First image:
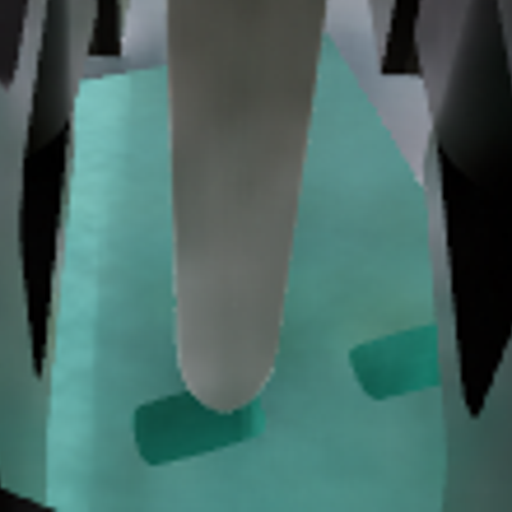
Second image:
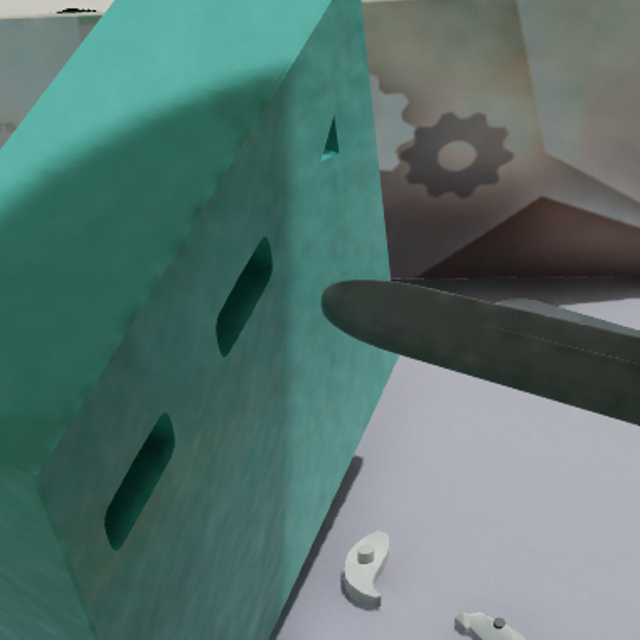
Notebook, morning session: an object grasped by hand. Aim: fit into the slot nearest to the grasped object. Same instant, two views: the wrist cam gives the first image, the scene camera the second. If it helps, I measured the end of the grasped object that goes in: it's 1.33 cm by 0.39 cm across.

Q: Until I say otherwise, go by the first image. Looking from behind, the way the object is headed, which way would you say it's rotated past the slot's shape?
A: Clockwise.

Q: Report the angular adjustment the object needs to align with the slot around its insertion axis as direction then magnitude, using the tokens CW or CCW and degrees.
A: CCW 15

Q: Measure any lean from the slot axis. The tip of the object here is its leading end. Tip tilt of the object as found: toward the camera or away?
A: As found, the tip is tilted 2° toward the camera.

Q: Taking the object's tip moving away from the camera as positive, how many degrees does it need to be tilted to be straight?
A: 2°

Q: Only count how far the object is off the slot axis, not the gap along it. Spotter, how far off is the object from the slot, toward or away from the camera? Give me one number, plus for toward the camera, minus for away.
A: +4.5 mm

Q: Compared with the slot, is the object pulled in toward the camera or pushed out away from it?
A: Pulled in

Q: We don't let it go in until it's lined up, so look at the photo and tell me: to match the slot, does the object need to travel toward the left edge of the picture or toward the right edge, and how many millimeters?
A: Toward the left edge, 3.2 mm

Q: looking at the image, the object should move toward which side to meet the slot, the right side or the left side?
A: the left side

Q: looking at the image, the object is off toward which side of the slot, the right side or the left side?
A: the right side
